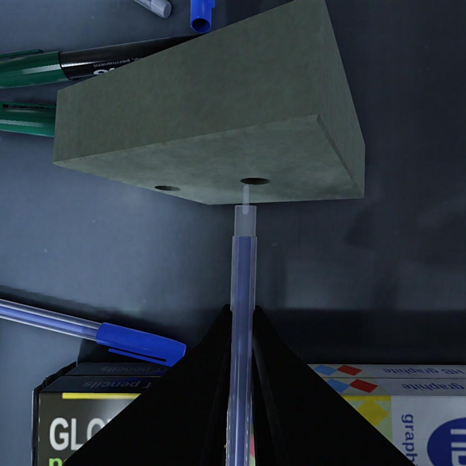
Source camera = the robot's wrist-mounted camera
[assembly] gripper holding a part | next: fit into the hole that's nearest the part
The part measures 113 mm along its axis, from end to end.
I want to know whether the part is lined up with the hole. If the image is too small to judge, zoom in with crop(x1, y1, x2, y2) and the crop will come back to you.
crop(200, 140, 310, 250)
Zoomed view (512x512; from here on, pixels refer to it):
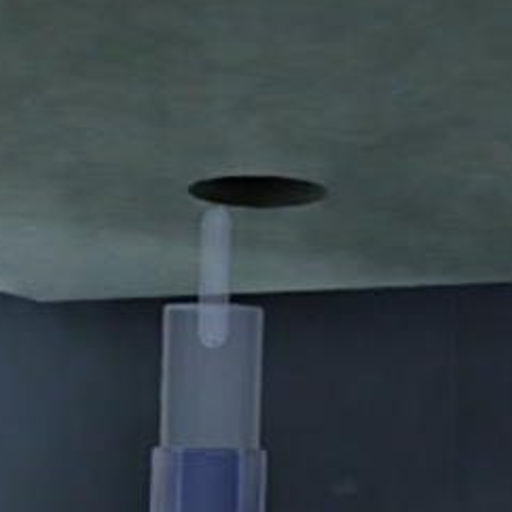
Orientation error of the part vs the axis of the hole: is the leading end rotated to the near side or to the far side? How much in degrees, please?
near side, 3°
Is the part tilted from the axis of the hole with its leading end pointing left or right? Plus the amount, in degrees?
0°
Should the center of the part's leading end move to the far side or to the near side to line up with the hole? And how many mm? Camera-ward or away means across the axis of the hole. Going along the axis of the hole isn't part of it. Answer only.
near side, 4 mm
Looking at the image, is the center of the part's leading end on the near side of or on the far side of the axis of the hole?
far side
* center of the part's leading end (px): (217, 206)
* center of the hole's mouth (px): (258, 192)
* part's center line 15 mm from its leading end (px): (211, 403)
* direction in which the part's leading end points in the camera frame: [0.03, -1.00, -0.01]
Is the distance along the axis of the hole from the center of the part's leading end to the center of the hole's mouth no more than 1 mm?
yes
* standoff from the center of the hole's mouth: 0 mm
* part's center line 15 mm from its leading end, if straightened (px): (209, 403)
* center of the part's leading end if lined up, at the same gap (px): (258, 194)
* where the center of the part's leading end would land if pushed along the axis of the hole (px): (217, 204)
